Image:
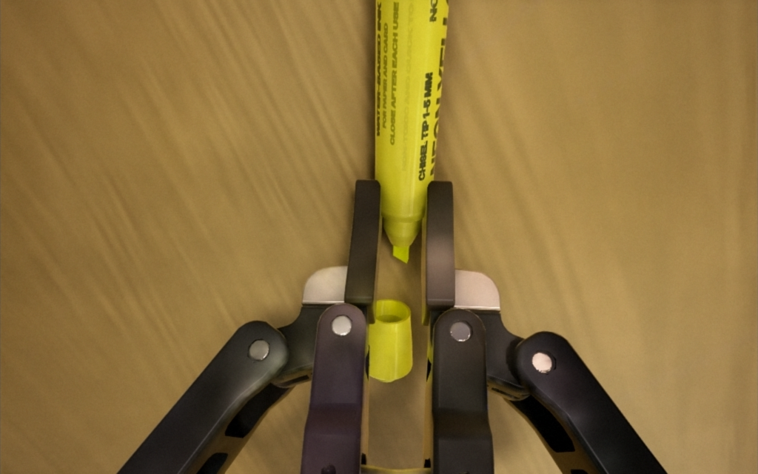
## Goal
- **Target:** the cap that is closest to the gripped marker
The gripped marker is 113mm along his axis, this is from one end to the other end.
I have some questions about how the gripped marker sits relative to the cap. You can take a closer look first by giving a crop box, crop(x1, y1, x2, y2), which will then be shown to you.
crop(260, 140, 460, 340)
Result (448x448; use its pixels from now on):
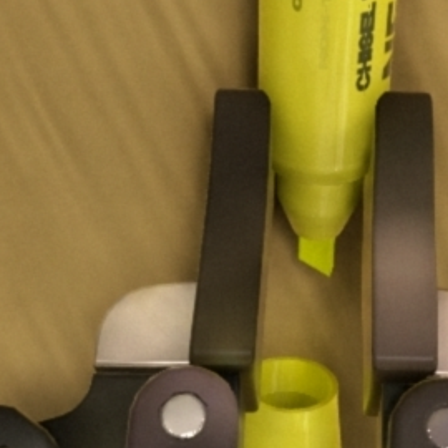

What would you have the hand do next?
Swing the gripped marker's rear end 10 degrees away from the camera, pivoting on its leading end. Move the gripped marker 4 mm left and 3 mm toward the camera. Then guide it straight in.

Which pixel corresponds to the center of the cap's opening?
(289, 383)

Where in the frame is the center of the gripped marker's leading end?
(321, 269)

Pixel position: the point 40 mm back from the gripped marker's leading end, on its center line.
(334, 17)

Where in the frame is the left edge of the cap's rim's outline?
(246, 381)

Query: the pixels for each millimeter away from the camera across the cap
3.8

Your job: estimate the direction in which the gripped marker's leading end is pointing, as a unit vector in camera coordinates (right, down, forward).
[-0.01, 0.81, 0.58]

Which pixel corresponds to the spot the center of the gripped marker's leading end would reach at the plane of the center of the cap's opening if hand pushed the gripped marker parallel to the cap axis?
(315, 373)
